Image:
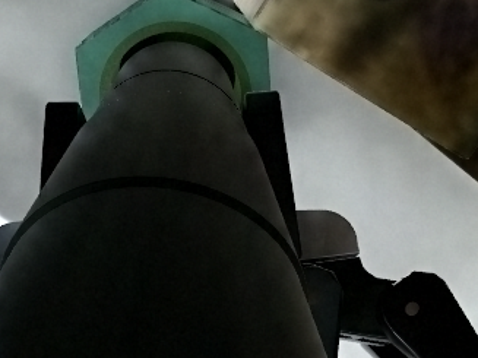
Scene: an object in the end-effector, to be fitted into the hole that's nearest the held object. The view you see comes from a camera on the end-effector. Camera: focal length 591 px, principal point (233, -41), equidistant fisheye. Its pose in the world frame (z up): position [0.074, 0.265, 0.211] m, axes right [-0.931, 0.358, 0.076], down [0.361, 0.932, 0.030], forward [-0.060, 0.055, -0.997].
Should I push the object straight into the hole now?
Yes. It's lined up and straight, so guide it straight in.
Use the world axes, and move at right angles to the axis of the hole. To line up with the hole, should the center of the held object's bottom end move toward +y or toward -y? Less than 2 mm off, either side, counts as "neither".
neither
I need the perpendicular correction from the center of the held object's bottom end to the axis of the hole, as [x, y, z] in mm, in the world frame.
[-1.0, -0.6, 0.0]
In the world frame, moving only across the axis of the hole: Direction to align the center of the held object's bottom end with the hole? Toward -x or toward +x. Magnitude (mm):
-x, 1.0 mm
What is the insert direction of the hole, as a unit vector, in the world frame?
[0.00, 0.00, -1.00]
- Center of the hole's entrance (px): (175, 96)
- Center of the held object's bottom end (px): (172, 100)
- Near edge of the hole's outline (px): (181, 32)
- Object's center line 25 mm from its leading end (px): (170, 123)
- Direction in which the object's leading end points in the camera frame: [-0.08, 0.00, 1.00]
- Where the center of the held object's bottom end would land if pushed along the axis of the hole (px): (173, 99)
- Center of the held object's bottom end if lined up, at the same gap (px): (175, 98)
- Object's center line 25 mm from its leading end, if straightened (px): (170, 125)
